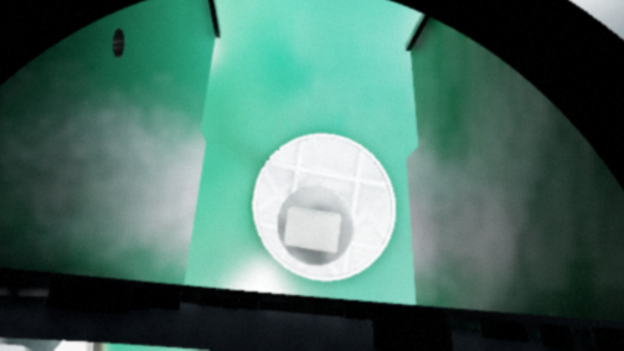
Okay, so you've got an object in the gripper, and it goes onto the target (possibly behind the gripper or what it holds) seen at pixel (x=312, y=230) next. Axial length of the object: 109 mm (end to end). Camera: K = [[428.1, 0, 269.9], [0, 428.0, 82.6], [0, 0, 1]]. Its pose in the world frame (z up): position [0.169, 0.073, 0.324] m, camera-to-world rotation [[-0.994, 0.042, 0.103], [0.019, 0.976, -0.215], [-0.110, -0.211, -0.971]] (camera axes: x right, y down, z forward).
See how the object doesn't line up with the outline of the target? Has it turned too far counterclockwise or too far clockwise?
counterclockwise
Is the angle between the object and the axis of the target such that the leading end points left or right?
left
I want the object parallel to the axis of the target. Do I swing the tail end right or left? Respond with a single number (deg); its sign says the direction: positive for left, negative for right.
6
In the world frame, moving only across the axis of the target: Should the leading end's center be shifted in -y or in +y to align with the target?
+y
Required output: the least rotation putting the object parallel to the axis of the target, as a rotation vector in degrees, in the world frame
[-15, 7, 0]
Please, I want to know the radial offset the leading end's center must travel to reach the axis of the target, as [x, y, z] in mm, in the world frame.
[-2.0, 5.2, 0.0]
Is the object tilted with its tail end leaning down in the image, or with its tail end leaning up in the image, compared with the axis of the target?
up
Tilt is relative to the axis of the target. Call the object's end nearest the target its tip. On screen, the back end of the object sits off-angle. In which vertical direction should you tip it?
Down
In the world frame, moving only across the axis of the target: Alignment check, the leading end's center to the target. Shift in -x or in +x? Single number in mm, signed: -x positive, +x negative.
2
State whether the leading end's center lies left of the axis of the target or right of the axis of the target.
left
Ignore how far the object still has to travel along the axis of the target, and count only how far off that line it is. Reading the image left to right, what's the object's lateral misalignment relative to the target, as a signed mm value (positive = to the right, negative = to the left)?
-2 mm
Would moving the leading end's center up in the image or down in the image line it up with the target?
down
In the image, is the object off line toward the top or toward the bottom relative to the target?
Toward the top
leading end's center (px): (302, 225)
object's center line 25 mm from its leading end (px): (310, 206)
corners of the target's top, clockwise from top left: (287, 206), (342, 216), (337, 255), (281, 244)
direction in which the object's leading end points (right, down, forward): [0.00, 0.46, 0.89]
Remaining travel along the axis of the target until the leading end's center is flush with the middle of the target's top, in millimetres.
Unclear from nearly end-on: probably 28 to 44 mm. A side view would help.
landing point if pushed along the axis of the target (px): (305, 214)
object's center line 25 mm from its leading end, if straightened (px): (297, 238)
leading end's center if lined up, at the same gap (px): (310, 245)
